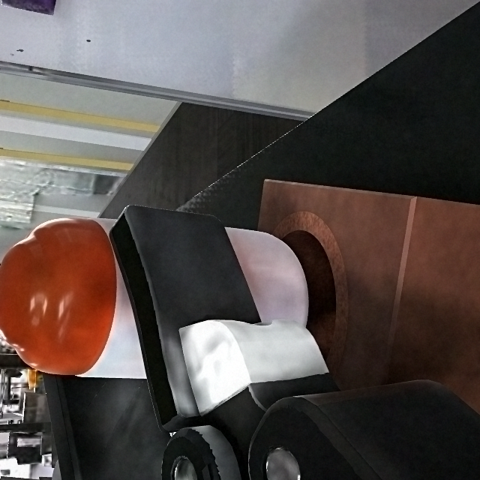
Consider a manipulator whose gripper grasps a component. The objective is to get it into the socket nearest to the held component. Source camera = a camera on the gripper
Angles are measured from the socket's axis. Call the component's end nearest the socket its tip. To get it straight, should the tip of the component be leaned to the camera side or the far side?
Lean it 17° to the camera side.
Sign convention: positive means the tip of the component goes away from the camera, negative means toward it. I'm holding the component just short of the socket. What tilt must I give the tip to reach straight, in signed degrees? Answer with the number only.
-17
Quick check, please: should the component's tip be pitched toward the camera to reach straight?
Yes
